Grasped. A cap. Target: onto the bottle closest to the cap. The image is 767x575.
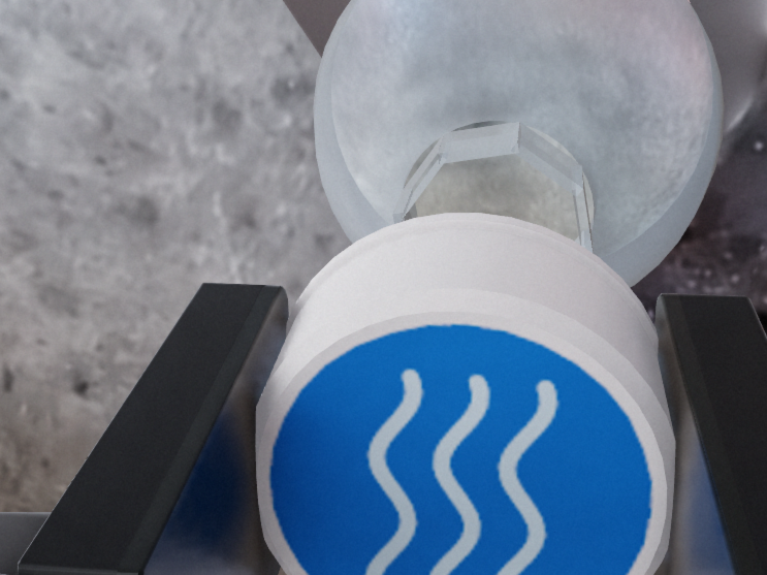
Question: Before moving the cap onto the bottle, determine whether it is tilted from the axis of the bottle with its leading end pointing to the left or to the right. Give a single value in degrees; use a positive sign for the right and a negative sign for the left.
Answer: -2

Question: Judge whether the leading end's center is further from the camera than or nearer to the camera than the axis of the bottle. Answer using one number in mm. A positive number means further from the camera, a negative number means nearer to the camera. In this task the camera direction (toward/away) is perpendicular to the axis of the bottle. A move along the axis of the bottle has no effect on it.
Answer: -6.8

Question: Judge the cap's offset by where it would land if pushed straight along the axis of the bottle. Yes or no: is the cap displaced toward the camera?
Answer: Yes

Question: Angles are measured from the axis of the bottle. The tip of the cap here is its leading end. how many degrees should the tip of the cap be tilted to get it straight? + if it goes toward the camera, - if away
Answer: -2°

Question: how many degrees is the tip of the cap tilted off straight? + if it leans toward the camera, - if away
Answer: +2°

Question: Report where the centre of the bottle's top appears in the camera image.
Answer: x=492, y=238

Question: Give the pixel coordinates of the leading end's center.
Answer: x=467, y=394

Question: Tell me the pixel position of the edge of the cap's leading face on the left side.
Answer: x=275, y=364

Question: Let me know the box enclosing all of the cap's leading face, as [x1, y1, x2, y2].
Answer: [276, 212, 668, 556]

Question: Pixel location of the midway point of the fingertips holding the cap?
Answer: x=466, y=411

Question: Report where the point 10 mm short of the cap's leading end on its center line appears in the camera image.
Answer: x=461, y=463

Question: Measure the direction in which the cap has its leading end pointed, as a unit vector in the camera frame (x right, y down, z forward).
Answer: [0.13, -0.33, 0.94]

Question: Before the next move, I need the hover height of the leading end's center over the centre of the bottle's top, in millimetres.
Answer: 55.0 mm

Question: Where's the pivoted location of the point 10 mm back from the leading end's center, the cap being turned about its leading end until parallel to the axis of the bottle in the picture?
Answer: x=458, y=459

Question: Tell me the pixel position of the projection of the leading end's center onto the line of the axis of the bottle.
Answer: x=458, y=466

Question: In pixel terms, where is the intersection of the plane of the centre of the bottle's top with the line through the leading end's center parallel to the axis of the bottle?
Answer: x=498, y=188
